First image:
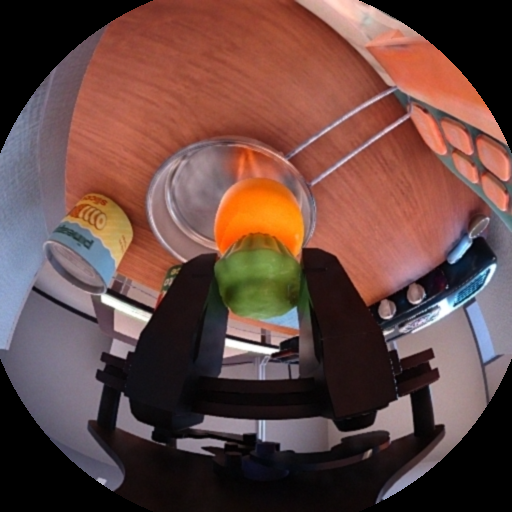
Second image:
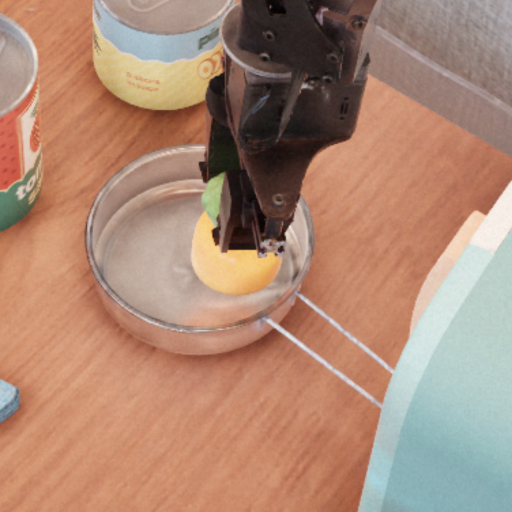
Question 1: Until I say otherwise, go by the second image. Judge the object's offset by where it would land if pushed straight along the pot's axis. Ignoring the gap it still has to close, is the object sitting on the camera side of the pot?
Yes

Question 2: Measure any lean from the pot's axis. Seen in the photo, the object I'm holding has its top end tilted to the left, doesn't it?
No

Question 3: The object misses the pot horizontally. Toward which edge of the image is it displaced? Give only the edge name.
right

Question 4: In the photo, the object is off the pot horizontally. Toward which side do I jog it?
The left side

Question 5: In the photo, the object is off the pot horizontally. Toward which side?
The right side
